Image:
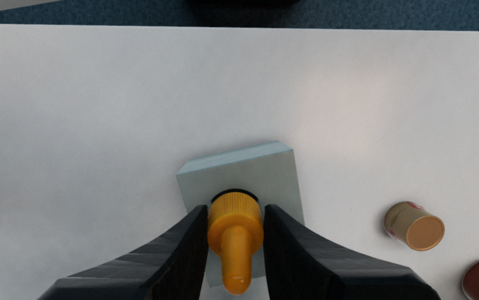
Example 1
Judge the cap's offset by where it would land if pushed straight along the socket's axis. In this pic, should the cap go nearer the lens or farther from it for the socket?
Farther
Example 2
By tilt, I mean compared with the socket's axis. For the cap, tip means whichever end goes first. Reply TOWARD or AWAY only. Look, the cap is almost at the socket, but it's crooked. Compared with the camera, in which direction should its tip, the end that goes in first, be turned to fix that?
AWAY
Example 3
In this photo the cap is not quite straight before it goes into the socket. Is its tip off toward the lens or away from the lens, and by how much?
Toward the lens, 5°
